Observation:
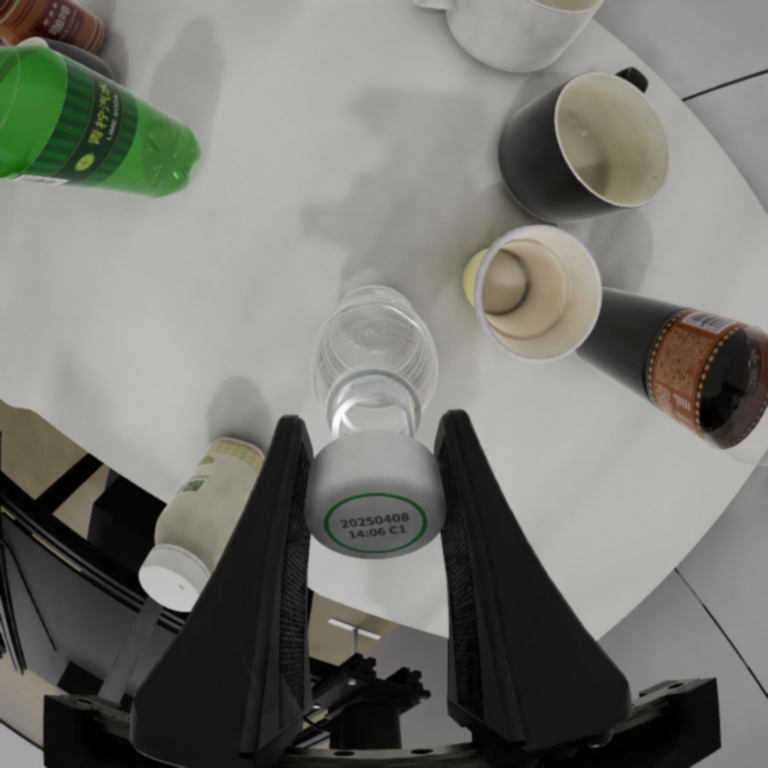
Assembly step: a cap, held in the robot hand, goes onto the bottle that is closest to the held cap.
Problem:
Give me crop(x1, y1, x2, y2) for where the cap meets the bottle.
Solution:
crop(260, 340, 490, 570)
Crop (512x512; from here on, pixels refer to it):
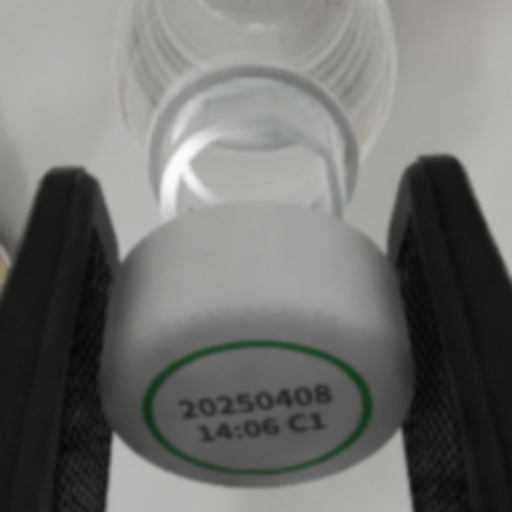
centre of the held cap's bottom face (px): x=255, y=308
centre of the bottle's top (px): x=253, y=204
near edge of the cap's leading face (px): x=255, y=197
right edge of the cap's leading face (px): x=398, y=304
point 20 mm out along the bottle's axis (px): x=253, y=279
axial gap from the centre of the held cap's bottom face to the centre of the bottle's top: 27.0 mm
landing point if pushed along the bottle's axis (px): x=254, y=200
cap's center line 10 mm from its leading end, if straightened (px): x=255, y=362
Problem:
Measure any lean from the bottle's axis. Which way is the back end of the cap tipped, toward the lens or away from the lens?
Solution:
Away from the lens
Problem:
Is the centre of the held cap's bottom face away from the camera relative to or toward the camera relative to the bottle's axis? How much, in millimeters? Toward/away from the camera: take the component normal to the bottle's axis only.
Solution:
0.5 mm toward
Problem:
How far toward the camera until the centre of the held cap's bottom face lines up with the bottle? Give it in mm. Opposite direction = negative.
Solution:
-0.5
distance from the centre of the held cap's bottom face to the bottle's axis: 0.5 mm
